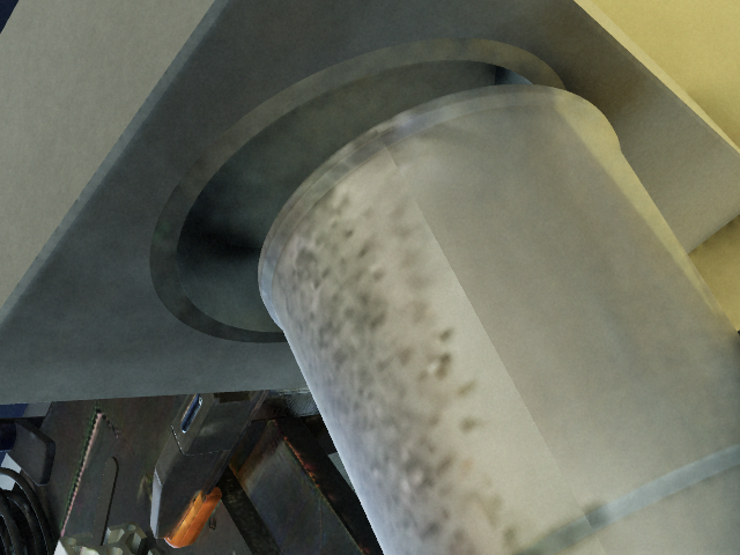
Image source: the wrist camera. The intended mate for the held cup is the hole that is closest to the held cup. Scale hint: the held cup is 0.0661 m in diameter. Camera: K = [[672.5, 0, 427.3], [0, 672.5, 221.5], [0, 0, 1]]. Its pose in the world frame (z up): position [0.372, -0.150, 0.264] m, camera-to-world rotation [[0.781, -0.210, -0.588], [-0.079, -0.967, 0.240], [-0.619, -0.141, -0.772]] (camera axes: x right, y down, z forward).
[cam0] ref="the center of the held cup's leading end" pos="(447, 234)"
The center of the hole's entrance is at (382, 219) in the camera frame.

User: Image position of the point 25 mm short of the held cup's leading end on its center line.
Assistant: (513, 357)
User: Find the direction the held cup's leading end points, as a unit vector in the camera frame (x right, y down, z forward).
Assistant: [-0.38, -0.73, 0.56]
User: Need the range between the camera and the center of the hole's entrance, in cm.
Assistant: 11.4 cm
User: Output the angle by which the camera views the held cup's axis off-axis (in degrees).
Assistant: 57.6
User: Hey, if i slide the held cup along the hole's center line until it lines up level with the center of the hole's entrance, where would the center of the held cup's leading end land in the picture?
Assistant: (433, 209)
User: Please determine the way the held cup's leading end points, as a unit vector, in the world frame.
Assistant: [-0.47, 0.88, -0.09]
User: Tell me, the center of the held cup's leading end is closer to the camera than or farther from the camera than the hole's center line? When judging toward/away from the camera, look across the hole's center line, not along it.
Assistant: Farther
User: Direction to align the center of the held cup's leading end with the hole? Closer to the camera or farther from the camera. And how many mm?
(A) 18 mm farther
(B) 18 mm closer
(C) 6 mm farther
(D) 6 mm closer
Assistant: D
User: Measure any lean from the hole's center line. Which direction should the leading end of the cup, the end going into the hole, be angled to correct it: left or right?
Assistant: left
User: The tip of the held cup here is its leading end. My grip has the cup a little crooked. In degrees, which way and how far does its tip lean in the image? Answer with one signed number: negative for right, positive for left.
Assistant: -2.4°
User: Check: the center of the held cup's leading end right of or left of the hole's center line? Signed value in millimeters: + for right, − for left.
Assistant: 8
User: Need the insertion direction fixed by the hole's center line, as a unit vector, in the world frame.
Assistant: [-0.47, 0.88, 0.00]
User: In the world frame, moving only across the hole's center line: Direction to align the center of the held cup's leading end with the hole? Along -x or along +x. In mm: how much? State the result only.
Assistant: 4 mm -x
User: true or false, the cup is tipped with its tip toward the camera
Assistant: false
